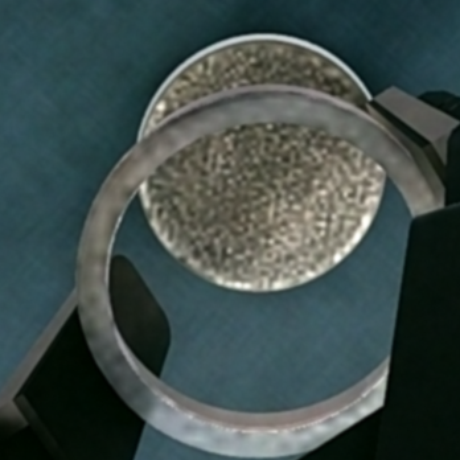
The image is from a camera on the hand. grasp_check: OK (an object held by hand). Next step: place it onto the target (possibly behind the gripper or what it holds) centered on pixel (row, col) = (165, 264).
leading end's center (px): [268, 254]
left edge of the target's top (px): [134, 174]
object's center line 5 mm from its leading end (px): [268, 270]
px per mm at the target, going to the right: 4.5

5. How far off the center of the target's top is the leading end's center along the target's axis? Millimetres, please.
Hard to tell from nearly end-on: about 12 to 23 mm. A look from the side would help.
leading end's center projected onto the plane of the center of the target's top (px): [267, 218]
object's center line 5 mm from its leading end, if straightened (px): [269, 267]

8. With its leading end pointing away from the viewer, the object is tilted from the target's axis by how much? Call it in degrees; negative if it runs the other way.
-5

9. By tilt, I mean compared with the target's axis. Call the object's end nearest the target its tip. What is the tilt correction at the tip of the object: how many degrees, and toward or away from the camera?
5° away from the camera

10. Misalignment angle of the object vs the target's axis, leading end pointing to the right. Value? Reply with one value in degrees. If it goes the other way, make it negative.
1

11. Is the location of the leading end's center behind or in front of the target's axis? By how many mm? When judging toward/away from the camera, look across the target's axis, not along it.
behind, 11.6 mm

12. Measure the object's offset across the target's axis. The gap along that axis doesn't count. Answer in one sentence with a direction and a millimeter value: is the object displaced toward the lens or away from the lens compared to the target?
It is displaced 11.6 mm away from the lens.
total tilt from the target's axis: 5 degrees
